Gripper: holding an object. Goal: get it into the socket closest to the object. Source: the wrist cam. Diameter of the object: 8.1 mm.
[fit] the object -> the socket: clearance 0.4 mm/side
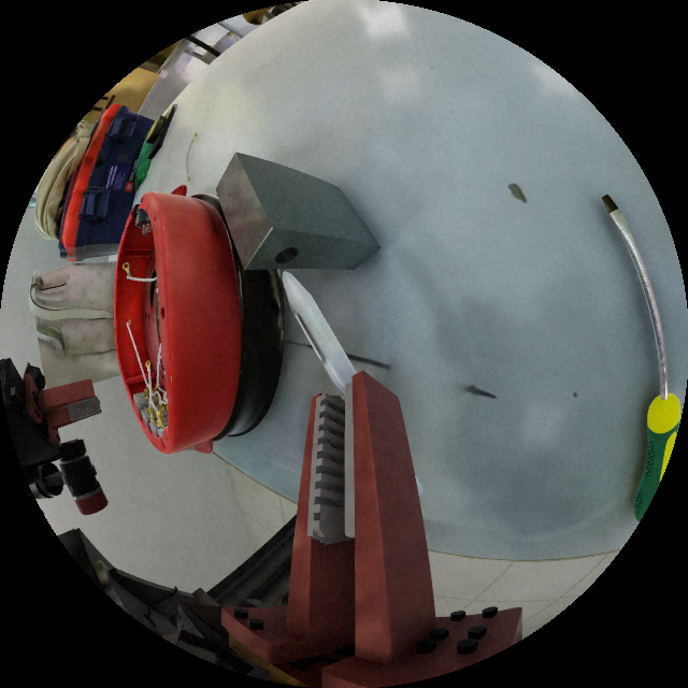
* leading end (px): (284, 271)
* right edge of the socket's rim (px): (298, 250)
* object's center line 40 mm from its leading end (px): (340, 371)
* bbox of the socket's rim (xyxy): [275, 247, 298, 263]
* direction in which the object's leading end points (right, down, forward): [-0.51, -0.86, 0.11]
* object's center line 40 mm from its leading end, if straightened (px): (335, 374)
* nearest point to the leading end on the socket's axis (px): (291, 264)
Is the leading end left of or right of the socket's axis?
left
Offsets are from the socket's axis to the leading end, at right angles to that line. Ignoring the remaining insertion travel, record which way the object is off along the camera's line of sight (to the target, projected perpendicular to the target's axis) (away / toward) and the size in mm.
Away, 2.3 mm
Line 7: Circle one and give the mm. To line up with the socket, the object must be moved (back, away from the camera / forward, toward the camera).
Forward, toward the camera, 2.3 mm
